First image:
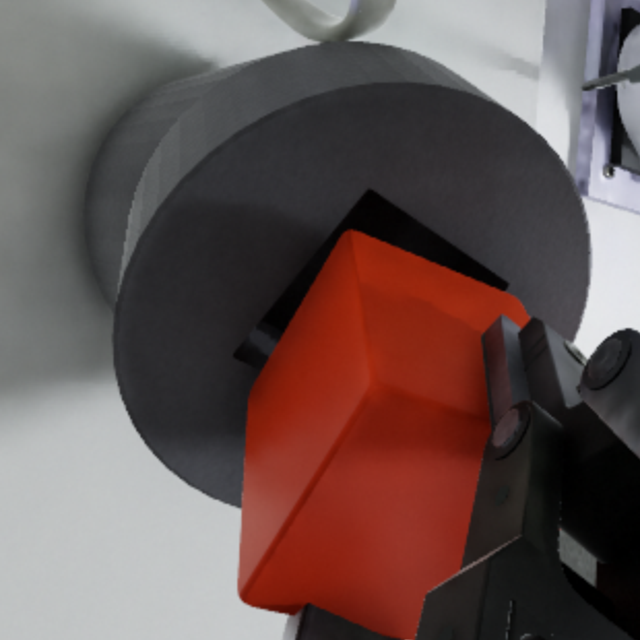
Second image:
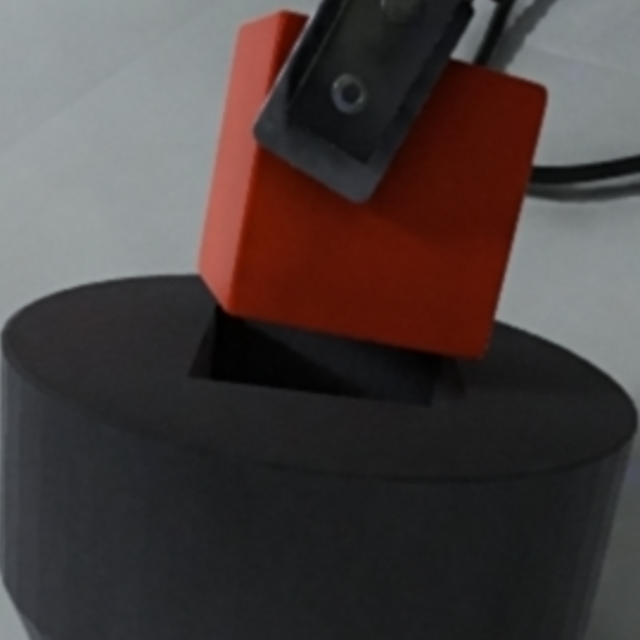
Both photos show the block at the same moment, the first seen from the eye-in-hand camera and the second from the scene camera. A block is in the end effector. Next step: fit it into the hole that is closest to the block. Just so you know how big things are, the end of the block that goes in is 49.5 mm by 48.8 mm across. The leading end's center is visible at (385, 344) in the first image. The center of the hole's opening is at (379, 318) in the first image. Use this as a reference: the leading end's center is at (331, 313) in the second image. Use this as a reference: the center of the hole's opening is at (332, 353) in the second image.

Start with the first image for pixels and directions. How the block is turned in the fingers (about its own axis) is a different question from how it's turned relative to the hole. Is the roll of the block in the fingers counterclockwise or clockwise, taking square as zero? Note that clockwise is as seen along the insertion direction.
Counterclockwise
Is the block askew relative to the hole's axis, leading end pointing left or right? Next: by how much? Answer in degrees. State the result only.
Right, 8.0°
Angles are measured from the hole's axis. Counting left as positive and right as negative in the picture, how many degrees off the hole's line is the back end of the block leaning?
8.0°
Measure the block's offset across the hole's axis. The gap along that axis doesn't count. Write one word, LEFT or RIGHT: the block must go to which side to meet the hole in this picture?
RIGHT
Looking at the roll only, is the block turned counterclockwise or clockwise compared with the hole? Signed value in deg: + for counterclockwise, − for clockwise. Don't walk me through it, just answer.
11.8
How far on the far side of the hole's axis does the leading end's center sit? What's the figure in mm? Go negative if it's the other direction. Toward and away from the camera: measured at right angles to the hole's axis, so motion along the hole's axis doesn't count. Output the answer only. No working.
2
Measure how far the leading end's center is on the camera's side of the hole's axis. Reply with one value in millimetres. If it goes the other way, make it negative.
-2
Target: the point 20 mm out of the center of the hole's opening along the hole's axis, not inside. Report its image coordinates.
(402, 369)
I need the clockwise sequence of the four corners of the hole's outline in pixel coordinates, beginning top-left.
(368, 187), (510, 284), (388, 433), (231, 356)
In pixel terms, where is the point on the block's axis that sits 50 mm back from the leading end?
(425, 532)
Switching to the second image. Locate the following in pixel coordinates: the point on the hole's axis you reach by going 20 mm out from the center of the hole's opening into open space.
(345, 254)
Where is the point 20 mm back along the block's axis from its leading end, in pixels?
(352, 213)
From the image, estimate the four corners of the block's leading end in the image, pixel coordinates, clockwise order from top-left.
(195, 270), (410, 312), (485, 362), (225, 315)
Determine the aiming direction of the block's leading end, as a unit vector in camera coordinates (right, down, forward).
[-0.23, 0.94, 0.24]
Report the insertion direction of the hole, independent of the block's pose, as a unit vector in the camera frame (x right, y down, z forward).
[-0.16, 0.92, 0.36]
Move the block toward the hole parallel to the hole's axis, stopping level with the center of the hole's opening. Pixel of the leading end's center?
(326, 349)
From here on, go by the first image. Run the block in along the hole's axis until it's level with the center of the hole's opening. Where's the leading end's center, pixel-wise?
(377, 326)
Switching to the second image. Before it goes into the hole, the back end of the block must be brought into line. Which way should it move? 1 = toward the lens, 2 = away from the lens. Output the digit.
1
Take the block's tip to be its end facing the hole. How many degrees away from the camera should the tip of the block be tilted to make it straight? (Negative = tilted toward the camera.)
6.6°
